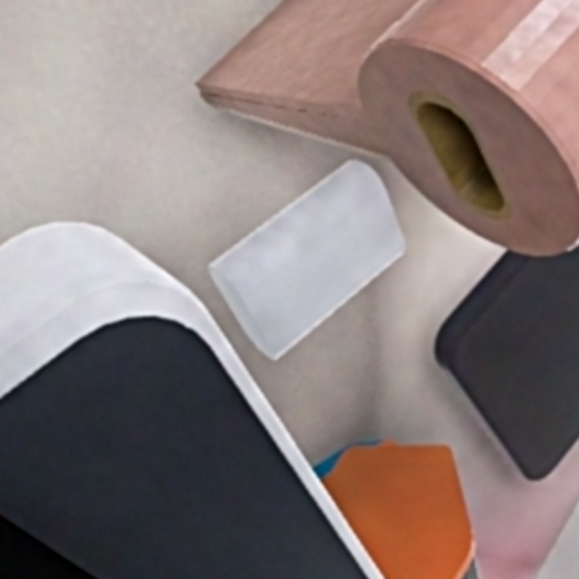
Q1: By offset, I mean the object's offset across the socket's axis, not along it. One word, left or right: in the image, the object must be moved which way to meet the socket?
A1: right

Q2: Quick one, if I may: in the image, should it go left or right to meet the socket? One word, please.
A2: right

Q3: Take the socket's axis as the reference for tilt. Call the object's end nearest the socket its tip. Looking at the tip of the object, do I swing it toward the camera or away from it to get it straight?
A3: Toward

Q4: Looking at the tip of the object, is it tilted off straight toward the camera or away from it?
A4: Away

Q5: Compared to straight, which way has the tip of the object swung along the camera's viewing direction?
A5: Away from the camera

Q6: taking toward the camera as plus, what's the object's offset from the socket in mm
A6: -15.1 mm

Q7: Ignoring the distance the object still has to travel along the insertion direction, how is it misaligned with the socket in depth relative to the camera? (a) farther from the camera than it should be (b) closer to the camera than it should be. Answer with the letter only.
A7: a

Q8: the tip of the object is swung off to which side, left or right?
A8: right

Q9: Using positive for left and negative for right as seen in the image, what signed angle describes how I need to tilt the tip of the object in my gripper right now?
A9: 7°

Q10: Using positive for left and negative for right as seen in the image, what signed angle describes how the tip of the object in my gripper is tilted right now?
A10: -7°
